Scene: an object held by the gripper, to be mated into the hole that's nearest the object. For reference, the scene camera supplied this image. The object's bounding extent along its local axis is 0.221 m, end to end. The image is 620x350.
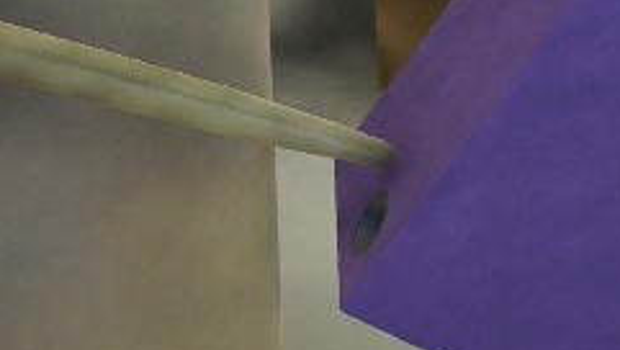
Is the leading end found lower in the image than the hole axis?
No
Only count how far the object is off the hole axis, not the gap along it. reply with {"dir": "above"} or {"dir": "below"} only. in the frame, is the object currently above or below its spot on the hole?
{"dir": "above"}
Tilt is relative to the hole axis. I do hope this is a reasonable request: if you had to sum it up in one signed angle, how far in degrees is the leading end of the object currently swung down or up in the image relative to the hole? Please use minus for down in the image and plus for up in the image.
+11°
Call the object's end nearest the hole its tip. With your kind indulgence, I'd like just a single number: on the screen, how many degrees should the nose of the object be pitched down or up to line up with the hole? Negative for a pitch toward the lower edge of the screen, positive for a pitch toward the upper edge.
-11°
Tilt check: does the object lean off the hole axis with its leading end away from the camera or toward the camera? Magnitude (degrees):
Toward, 2°
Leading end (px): x=389, y=156
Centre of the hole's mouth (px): x=370, y=223
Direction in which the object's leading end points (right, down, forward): [0.88, 0.27, 0.38]
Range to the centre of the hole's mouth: 17.9 cm
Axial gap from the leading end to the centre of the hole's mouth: 0.12 cm
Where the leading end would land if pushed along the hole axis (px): x=400, y=161
